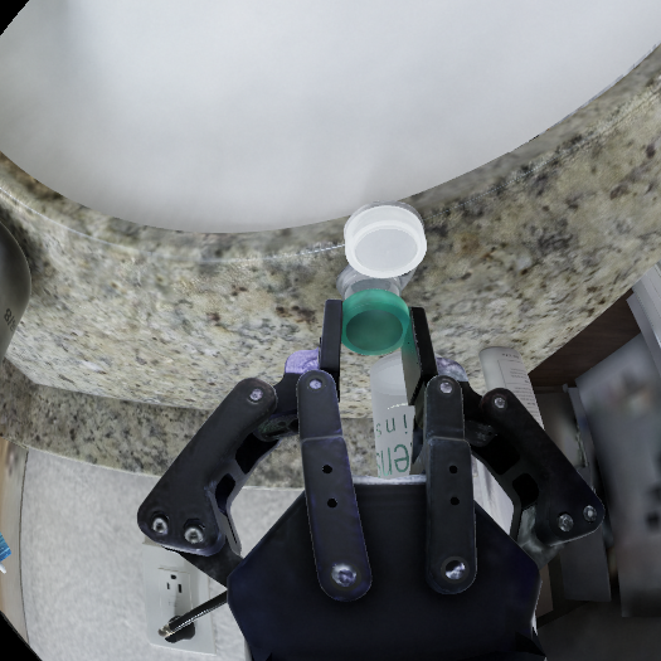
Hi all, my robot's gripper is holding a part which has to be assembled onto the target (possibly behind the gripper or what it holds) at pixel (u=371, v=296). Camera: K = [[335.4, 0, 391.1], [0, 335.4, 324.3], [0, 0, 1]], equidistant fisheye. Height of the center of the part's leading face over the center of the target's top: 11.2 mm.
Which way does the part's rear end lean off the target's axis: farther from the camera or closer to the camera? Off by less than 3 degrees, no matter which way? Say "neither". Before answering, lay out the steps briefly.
Leading end at (373, 317)
10 mm back along its center line: (374, 333)
If it were straight, that would be at (375, 337)
The difference has a component of 3.2 px closer to the camera
At about 1.25 px/mm, that's 3.2 / 1.25 = 2.6 mm
Its rear end leans asin(2.6 / 10) = 15° that way, so its leading end points farther from the camera
Answer: Closer

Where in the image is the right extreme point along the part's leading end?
(409, 314)

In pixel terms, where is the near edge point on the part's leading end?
(371, 288)

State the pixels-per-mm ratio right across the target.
2.2

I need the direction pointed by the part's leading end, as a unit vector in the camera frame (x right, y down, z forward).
[-0.08, -0.68, 0.73]

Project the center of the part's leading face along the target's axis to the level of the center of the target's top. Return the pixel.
(371, 296)
